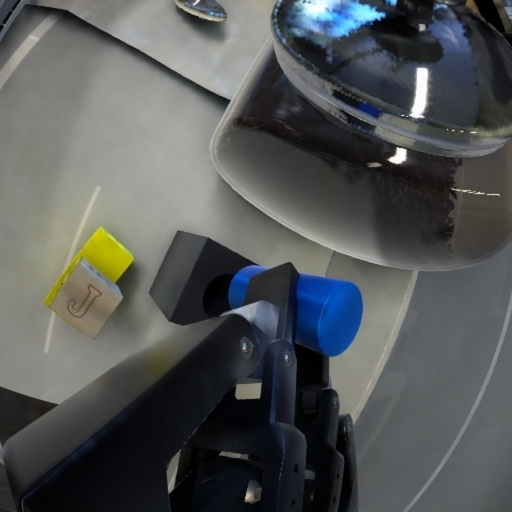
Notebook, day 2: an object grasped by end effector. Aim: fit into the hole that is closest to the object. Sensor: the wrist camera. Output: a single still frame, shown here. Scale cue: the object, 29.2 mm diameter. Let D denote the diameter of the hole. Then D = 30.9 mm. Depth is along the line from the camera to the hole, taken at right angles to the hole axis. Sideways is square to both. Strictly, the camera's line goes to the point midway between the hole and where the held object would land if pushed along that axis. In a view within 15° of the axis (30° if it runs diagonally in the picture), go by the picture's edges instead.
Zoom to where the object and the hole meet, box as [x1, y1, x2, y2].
[190, 170, 400, 380]
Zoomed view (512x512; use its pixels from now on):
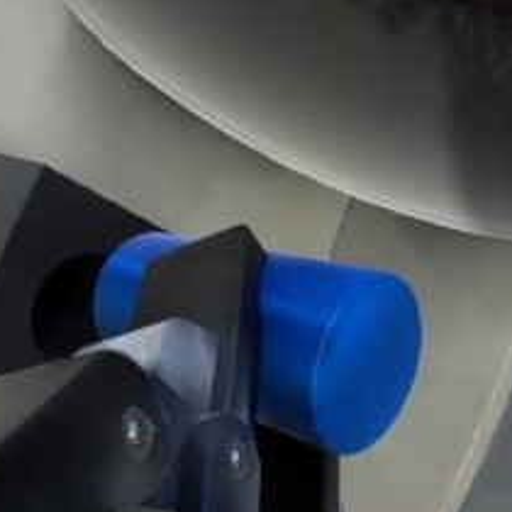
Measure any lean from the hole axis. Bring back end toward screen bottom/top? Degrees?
Toward screen bottom, 5°
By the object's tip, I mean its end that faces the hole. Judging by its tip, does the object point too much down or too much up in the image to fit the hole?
down
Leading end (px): (149, 298)
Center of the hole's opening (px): (87, 313)
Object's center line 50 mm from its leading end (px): (326, 352)
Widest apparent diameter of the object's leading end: 131 px
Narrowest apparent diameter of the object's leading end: 105 px
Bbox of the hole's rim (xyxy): [30, 253, 139, 370]
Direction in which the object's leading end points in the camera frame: [-0.59, -0.07, 0.81]
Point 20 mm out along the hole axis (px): (129, 339)
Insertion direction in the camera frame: [-0.57, -0.16, 0.81]
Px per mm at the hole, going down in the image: 4.0
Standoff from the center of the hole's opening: 21.2 mm
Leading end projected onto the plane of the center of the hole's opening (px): (101, 274)
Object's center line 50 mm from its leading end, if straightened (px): (319, 379)
